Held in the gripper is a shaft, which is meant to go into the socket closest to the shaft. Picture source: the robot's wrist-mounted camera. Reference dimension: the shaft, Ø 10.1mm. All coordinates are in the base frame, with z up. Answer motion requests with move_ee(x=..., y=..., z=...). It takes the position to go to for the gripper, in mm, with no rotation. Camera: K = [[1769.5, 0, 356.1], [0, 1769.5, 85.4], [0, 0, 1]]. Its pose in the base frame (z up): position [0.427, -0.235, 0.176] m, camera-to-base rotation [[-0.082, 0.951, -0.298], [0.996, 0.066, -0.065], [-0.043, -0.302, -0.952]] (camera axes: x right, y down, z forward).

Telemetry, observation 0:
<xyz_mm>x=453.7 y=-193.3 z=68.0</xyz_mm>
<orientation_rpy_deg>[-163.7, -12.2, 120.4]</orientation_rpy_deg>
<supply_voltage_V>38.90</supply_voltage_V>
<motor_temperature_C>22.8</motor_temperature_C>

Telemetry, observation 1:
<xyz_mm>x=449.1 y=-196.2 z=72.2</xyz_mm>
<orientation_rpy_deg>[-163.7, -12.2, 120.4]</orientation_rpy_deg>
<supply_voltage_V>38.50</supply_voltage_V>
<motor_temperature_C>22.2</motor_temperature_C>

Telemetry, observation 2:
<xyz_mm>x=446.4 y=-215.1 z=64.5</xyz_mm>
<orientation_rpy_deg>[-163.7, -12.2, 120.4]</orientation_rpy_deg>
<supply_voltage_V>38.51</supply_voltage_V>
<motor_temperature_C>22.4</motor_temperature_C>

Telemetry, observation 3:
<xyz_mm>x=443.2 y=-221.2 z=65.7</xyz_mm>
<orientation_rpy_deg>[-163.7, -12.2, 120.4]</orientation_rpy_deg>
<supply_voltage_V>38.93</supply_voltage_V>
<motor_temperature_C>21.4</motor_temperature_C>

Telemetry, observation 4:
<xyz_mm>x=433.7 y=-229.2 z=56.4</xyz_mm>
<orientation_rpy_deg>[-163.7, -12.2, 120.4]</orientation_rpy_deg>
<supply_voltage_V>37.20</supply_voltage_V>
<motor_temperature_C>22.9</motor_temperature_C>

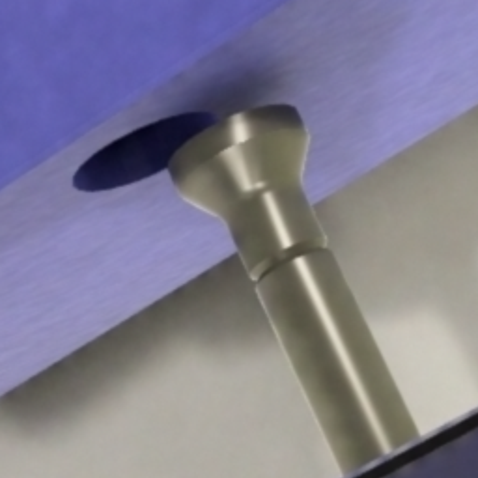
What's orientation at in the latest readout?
[-163.7, -12.2, 120.4]
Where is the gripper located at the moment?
x=433.7 y=-229.2 z=56.4
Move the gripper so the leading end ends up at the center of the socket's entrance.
move_ee(x=435.2, y=-235.2, z=55.6)
